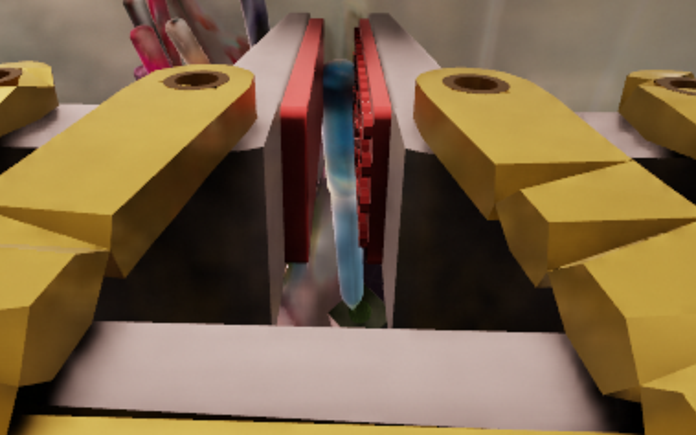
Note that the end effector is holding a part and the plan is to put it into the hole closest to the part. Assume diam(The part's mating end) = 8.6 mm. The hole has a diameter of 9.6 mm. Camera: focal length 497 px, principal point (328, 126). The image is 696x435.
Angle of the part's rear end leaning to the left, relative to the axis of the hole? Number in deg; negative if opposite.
-4

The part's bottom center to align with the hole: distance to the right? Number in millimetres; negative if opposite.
3

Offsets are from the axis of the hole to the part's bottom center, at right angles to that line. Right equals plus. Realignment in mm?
3 mm

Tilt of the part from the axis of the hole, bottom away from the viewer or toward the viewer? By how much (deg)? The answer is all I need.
1 degree away

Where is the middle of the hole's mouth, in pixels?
(359, 311)

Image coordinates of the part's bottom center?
(352, 307)

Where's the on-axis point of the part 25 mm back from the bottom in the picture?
(351, 281)

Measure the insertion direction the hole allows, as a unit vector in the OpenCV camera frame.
[0.12, 0.67, 0.74]

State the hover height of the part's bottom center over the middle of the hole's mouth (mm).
5

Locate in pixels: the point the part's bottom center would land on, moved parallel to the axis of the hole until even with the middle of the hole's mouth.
(353, 312)

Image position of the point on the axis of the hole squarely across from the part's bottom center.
(358, 306)
